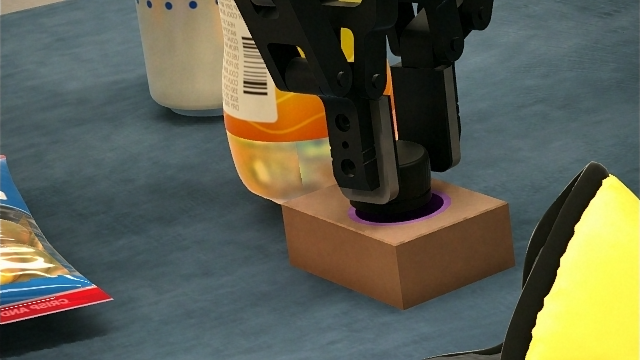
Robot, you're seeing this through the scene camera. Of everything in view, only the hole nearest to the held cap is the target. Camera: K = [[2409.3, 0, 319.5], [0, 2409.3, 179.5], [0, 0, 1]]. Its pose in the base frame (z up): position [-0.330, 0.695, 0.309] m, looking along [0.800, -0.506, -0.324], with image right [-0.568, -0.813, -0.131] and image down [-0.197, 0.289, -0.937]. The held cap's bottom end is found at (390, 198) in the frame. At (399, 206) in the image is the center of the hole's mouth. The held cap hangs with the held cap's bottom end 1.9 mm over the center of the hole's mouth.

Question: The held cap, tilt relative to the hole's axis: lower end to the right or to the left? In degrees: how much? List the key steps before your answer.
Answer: Lower end at (390, 198)
10 mm back along its center line: (388, 172)
If it were straight, that would be at (387, 172)
The difference has a component of 1.3 px to the right
At about 2.86 px/mm, that's 1.3 / 2.86 = 0.5 mm
Its upper end leans asin(0.5 / 10) = 3° that way, so its lower end points to the left
Final answer: left, 3 degrees
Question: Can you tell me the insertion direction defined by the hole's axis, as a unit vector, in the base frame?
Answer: [0.00, 0.00, -1.00]
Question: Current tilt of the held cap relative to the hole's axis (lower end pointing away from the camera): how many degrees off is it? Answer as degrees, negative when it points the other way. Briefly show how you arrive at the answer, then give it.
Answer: If it were straight, the held cap would be seen about 70° from end-on
It's seen about 68° from end-on
Its upper end leans 70 - 68 = 2° nearer to the camera, so its lower end points further from the camera
Final answer: 2
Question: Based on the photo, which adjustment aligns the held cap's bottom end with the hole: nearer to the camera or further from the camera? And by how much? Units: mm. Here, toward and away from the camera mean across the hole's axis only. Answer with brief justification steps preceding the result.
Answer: Lower end at (390, 198), hole at (399, 206)
Gap along the axis ≈ 1.9 mm
Pushed straight in, it lands at (391, 204)
Its miss has a component of 3.7 px further from the camera
Scale that way ≈ 0.96 px/mm
Offset = 3.7 / 0.96 = 3.9 mm
Final answer: nearer, 3.9 mm
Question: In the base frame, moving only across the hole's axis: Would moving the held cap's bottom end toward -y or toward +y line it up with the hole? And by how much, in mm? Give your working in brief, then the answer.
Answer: Move to the right ≈ 2.7 mm, along [-0.56, -0.83, 0.00]
Move further from the camera ≈ -3.8 mm, along [0.83, -0.56, 0.00]
y: 2.7 × -0.83 + -3.8 × -0.56 = -0.1 mm
Final answer: -y, 0.1 mm
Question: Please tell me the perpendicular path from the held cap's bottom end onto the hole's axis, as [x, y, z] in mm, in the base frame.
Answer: [-4.7, -0.1, 0.0]
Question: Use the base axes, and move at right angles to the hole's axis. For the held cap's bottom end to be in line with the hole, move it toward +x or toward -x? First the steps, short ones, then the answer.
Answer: Move to the right ≈ 2.7 mm, along [-0.56, -0.83, 0.00]
Move further from the camera ≈ -3.8 mm, along [0.83, -0.56, 0.00]
x: 2.7 × -0.56 + -3.8 × 0.83 = -4.7 mm
Final answer: -x
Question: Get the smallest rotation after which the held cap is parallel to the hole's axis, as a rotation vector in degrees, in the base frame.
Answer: [-1, 3, 0]
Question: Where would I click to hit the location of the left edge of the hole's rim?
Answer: (355, 212)
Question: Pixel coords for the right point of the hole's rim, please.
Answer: (443, 201)
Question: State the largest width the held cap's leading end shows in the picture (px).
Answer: 82 px
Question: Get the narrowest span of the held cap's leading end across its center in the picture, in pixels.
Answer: 31 px
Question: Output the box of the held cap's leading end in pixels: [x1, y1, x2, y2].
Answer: [349, 183, 431, 214]
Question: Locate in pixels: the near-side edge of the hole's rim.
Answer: (401, 222)
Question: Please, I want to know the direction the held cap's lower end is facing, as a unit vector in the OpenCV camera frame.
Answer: [0.09, 0.93, 0.36]
